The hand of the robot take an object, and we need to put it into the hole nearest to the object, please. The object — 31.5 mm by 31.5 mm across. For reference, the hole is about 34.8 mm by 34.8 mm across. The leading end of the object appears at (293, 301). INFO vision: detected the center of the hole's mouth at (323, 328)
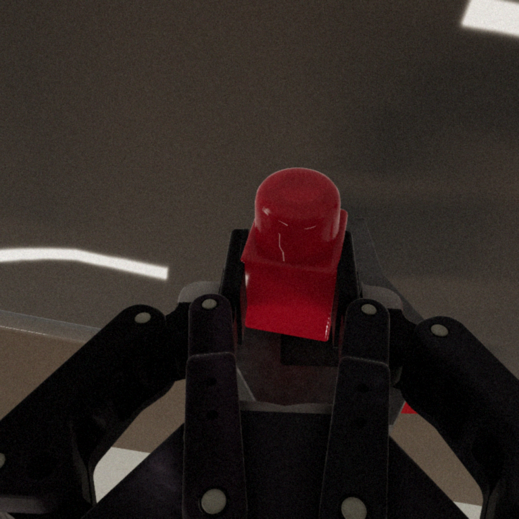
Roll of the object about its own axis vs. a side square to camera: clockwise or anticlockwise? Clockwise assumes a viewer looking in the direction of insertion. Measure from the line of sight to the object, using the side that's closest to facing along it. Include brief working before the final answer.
Across its leading end, its midline runs from (254, 294) to (333, 308)
Square to the camera, that would run from (253, 299) to (333, 303)
So it's rolled about 8° clockwise
Final answer: clockwise

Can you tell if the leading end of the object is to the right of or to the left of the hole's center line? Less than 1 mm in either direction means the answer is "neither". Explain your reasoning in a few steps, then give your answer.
Leading end at (293, 301), hole at (323, 328)
Gap along the axis ≈ 14.7 mm
Pushed straight in, it lands at (292, 323)
Its miss has a component of 32.1 px to the left
Scale that way ≈ 2.46 px/mm
Offset = 32.1 / 2.46 = 13.0 mm
Final answer: left

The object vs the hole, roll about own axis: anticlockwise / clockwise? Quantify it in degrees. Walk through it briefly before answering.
Across its leading end, its midline runs from (254, 294) to (333, 308)
Matched to the hole, that would run from (252, 300) to (333, 302)
So it's rolled about 10° clockwise
Final answer: clockwise, 10°

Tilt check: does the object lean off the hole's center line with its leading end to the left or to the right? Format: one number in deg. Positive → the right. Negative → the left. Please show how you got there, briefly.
Leading end at (293, 301)
50 mm back along its center line: (297, 204)
If it were straight, that would be at (298, 204)
The difference has a component of 0.9 px to the left
At about 3.19 px/mm, that's 0.9 / 3.19 = 0.3 mm
Its rear end leans asin(0.3 / 50) = 0° that way
Final answer: 0

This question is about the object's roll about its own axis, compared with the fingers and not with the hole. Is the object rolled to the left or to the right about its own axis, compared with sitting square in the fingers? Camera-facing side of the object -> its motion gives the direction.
left

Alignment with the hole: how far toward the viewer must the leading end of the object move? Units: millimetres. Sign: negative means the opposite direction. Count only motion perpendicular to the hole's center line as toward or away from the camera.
1.0

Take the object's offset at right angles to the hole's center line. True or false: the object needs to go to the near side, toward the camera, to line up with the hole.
True

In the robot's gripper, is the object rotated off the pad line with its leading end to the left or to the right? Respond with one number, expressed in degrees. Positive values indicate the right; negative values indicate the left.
0

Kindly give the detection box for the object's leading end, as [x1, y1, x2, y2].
[244, 265, 338, 342]

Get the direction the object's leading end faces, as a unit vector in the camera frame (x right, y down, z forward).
[0.02, 0.67, 0.74]

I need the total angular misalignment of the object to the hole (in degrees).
0°
